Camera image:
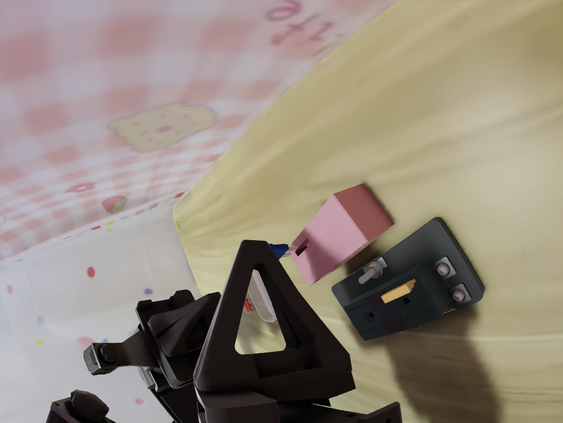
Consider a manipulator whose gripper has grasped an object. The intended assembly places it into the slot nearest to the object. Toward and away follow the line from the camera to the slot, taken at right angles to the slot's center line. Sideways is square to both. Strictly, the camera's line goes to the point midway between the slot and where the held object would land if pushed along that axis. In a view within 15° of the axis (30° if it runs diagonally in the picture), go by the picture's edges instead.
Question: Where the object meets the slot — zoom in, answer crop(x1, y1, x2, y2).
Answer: crop(250, 200, 350, 300)
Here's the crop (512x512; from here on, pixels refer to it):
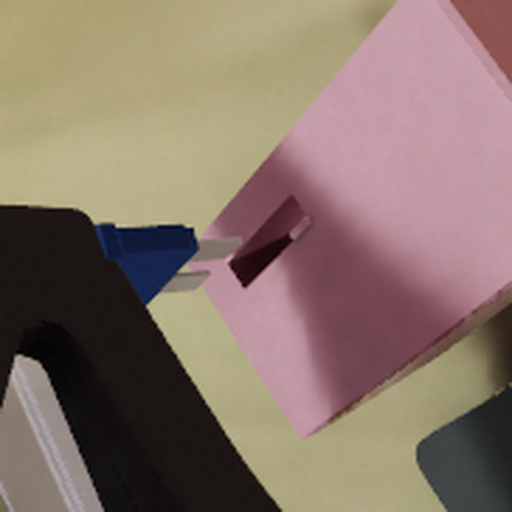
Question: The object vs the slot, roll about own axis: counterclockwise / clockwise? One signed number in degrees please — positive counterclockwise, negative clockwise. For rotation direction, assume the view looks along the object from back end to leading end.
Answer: -1
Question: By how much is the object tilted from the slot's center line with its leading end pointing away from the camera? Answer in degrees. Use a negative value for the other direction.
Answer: -4
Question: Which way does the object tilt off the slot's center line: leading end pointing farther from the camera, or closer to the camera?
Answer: Closer
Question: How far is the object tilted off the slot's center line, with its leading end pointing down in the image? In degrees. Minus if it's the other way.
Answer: 18
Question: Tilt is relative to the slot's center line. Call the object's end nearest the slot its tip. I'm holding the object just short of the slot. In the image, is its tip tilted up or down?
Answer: Down
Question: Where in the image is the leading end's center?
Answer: (217, 264)
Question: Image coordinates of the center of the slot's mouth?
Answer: (267, 243)
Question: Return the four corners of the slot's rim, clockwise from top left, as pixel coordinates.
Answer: (291, 192), (311, 222), (244, 290), (227, 263)
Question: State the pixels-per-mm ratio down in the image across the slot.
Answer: 8.3
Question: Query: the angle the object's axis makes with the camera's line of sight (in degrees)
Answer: 62 deg
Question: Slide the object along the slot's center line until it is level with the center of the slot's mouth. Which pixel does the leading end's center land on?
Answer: (268, 240)
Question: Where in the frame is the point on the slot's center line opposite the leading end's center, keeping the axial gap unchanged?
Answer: (216, 268)
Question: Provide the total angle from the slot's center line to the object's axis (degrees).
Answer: 18 deg
